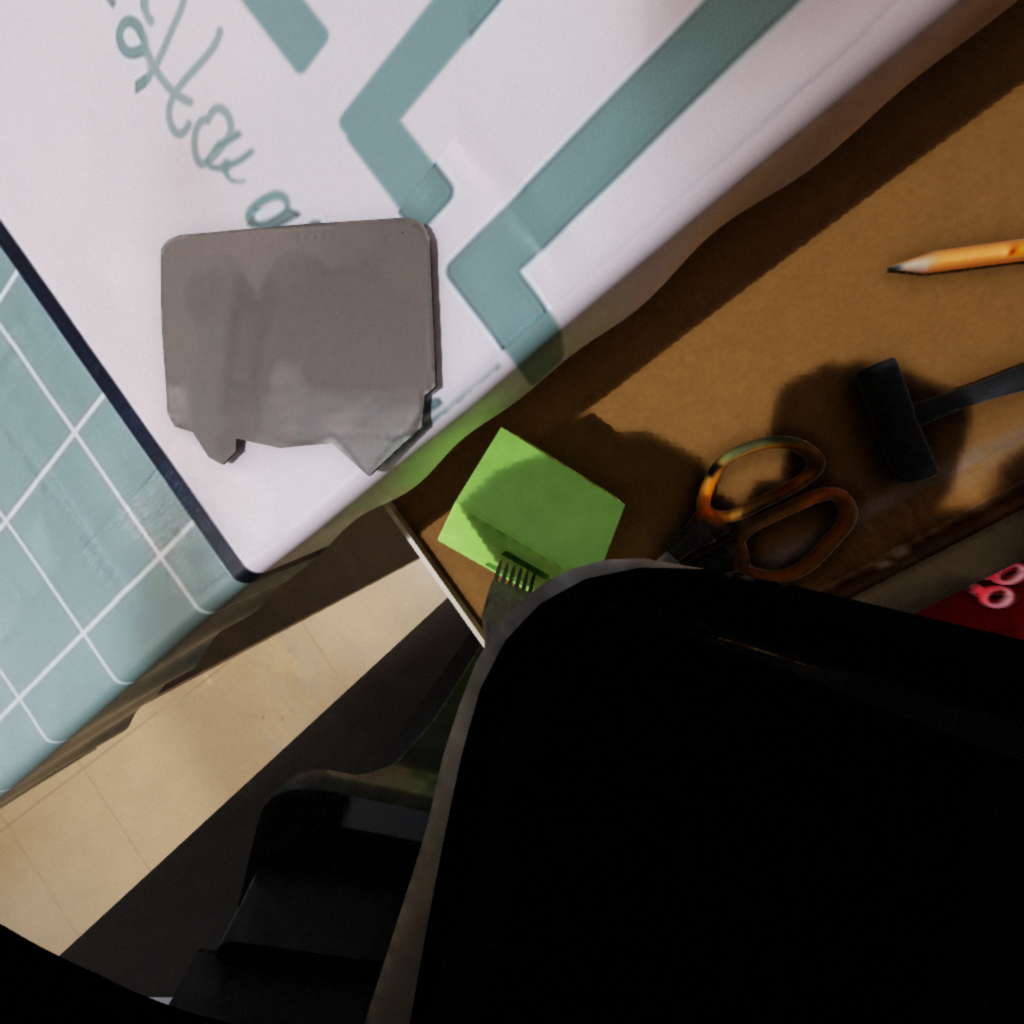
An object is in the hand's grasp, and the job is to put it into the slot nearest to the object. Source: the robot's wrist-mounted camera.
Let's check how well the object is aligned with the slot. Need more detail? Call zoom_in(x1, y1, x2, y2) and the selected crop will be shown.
zoom_in(450, 510, 570, 630)
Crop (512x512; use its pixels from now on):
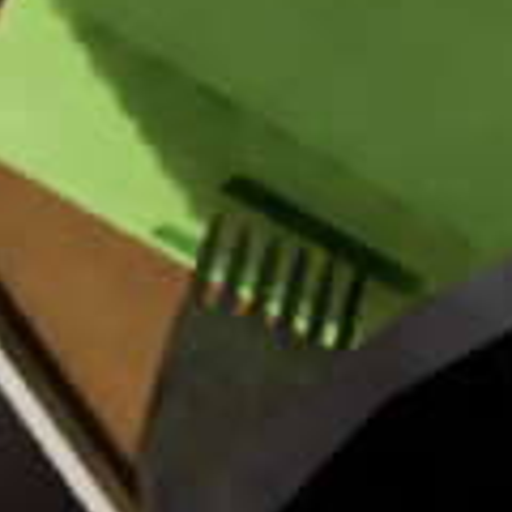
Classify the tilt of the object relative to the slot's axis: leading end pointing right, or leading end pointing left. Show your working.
Leading end at x=291, y=240
10 mm back along its center line: x=263, y=349
If it were straight, that would be at x=242, y=340
The difference has a component of 22.3 px right
At about 11.48 px/mm, that's 22.3 / 11.48 = 1.9 mm
Its back end leans asin(1.9 / 10) = 11° that way, so its leading end points left
Answer: Left
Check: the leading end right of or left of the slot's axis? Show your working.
Leading end at x=291, y=240, slot at x=325, y=237
Gap along the axis ≈ 1.5 mm
Pushed straight in, it lands at x=298, y=225
Its miss has a component of 29.6 px left
Scale that way ≈ 11.15 px/mm
Offset = 29.6 / 11.15 = 2.7 mm
Answer: Left
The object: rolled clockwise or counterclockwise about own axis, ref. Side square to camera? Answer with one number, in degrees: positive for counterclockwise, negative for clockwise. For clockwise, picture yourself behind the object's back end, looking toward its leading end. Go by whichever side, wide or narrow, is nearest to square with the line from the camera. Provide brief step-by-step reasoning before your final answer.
Across its leading end, its midline runs from x=214, y=212 to x=364, y=266
Square to the camera, that would run from x=209, y=218 to x=373, y=262
So it's rolled about 21° clockwise
Answer: -21
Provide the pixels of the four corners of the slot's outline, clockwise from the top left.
x=216, y=188, x=239, y=172, x=438, y=287, x=405, y=297
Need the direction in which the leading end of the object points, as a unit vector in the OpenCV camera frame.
[0.25, -0.90, 0.36]
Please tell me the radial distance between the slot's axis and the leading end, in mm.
2.7
